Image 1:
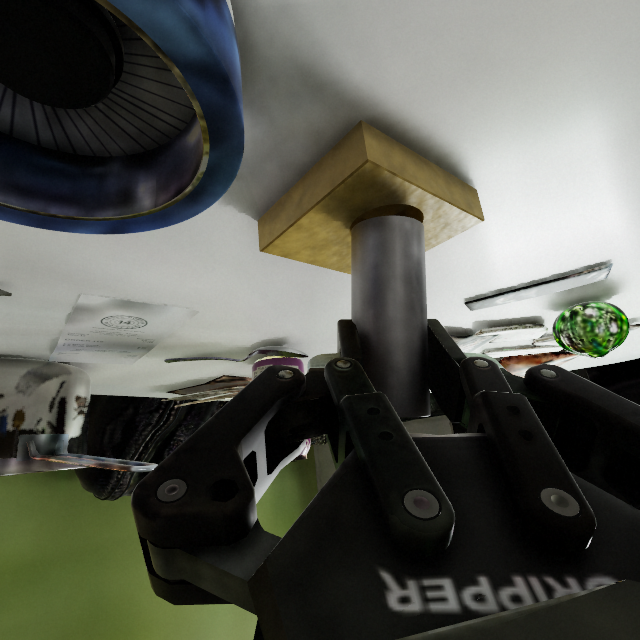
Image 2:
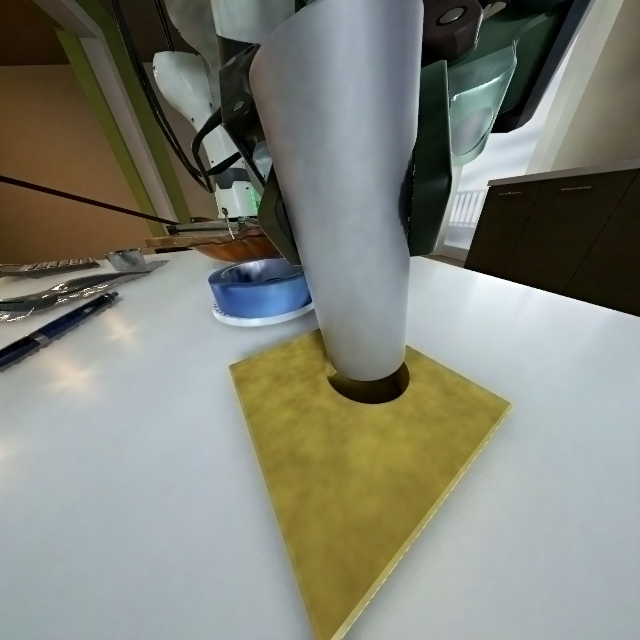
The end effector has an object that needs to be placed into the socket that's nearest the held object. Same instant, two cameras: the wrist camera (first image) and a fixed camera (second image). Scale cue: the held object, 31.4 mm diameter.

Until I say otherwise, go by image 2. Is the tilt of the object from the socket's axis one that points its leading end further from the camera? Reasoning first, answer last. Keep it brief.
If it were straight, the object would be seen about 51° from end-on
It's seen about 44° from end-on
Its back end leans 51 - 44 = 7° nearer to the camera, so its leading end points further from the camera
=> yes
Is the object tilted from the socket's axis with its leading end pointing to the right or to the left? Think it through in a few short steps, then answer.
Leading end at [364, 349]
50 mm back along its center line: [349, 220]
If it were straight, that would be at [373, 214]
The difference has a component of 23.0 px to the left
At about 3.63 px/mm, that's 23.0 / 3.63 = 6.3 mm
Its back end leans asin(6.3 / 50) = 7° that way, so its leading end points to the right
=> right
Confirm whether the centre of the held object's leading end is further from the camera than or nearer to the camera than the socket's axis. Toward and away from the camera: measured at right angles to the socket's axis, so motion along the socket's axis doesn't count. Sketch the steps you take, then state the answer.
Image 2: leading end at [364, 349], socket at [365, 367]
Image 1: leading end at [387, 231], socket at [386, 226]
Let g be the gap along the axis, d the offset away from image 2's camera, and s the offset to the right in image 2
s ≈ -0.9 mm
In image 2 it looks 7.7 mm out along the axis: 0.71 g + 0.7 d + 0.01 s = 7.7
In image 1 it looks 2.3 mm out along the axis: 0.87 g - 0.49 d + 0.08 s = 2.3
Solving: g = 5.7 mm, d = 5.2 mm
=> further
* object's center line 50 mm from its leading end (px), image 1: [389, 345]
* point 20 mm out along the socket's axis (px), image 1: [393, 265]
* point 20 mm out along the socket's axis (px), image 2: [368, 327]
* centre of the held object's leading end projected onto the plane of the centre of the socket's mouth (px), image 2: [363, 359]
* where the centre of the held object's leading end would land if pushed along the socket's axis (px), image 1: [385, 220]
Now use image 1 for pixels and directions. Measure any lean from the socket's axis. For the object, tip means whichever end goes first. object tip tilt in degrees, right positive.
8
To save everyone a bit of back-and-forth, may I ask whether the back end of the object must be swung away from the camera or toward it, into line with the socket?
Toward
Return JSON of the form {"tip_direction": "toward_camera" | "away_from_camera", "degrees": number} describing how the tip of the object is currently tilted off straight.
{"tip_direction": "toward_camera", "degrees": 6}
